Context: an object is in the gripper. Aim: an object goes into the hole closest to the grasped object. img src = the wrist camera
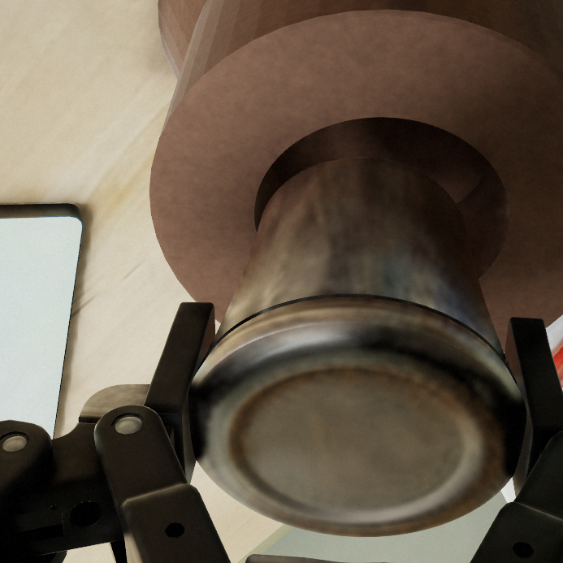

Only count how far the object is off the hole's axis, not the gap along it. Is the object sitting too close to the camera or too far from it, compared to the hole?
Too close

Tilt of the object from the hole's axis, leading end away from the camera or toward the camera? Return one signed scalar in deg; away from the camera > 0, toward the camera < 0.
0.7

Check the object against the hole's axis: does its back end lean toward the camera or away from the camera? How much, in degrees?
toward, 0.7°
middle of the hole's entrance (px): (380, 222)
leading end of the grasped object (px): (361, 239)
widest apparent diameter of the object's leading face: 207 px
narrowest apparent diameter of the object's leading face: 157 px
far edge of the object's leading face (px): (360, 313)
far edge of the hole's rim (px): (377, 312)
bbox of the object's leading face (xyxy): [259, 155, 466, 312]
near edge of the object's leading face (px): (363, 154)
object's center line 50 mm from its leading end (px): (354, 402)
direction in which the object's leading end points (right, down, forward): [0.07, -0.64, 0.77]
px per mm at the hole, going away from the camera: 3.1
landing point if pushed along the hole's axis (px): (363, 210)
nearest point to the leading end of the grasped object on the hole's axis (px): (380, 251)
